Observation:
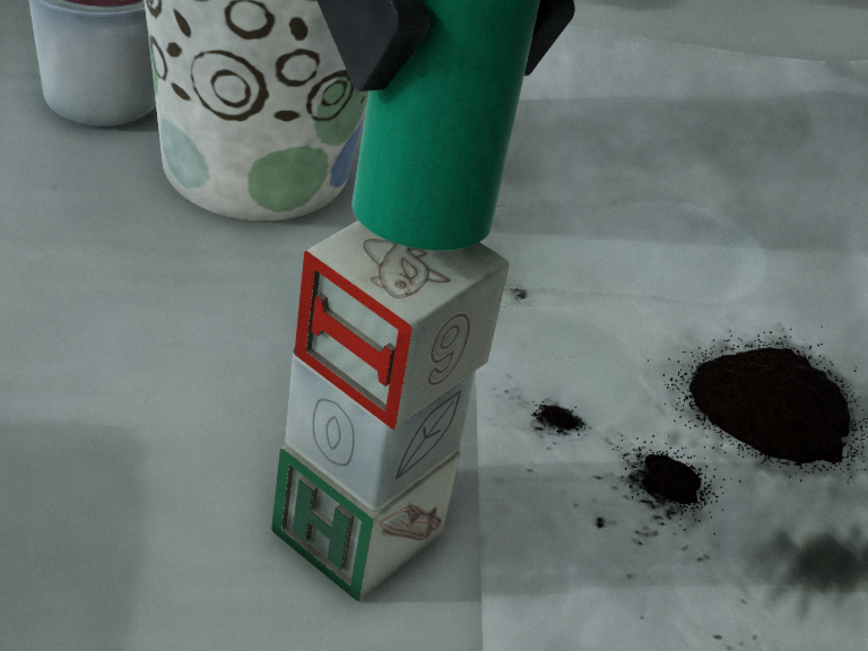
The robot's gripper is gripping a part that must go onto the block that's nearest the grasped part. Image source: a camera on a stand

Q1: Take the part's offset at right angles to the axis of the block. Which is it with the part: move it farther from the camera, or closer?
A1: Move it closer to the camera, 3.2 mm.

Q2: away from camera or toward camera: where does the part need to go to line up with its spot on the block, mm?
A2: toward camera, 3.2 mm

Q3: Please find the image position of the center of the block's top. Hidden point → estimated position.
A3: [408, 255]

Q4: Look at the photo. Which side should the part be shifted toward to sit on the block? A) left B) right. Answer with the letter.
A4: A

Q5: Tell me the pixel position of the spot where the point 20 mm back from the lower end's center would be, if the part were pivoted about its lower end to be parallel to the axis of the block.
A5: [435, 134]

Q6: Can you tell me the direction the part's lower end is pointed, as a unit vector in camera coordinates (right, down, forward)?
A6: [-0.15, 0.84, 0.52]

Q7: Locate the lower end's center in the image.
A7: [421, 215]

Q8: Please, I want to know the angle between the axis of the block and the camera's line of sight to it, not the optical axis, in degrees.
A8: 51

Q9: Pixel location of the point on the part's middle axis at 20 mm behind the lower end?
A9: [436, 125]

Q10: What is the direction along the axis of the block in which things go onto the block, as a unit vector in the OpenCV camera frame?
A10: [-0.13, 0.73, 0.67]

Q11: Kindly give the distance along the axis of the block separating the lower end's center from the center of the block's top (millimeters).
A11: 8.0

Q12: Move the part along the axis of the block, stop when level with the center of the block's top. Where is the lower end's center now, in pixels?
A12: [416, 246]

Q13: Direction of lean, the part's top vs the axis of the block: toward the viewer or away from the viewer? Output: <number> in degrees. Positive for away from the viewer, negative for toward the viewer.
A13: 10
